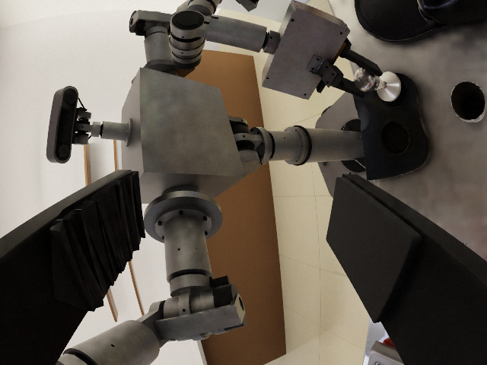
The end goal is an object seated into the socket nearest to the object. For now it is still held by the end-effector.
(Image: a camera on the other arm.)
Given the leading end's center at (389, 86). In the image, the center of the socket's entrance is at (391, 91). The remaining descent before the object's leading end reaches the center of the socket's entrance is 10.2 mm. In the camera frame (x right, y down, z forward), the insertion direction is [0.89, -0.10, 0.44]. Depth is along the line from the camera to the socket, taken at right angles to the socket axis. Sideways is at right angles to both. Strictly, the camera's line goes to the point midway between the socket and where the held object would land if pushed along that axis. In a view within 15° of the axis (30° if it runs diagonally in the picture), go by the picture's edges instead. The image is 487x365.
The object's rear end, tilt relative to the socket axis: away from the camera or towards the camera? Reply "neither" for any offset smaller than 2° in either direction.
Away
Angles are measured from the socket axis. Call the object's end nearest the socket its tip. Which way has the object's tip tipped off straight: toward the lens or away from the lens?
Toward the lens, by 7.1°.
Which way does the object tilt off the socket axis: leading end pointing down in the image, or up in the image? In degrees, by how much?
Up, 3.9°
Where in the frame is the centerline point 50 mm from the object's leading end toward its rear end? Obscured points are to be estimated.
(373, 81)
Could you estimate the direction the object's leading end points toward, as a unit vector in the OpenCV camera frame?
[0.95, -0.09, 0.31]
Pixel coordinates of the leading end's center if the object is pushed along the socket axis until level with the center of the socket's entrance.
(391, 87)
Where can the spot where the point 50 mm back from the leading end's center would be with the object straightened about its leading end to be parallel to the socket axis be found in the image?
(376, 81)
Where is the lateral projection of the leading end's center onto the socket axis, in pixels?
(389, 90)
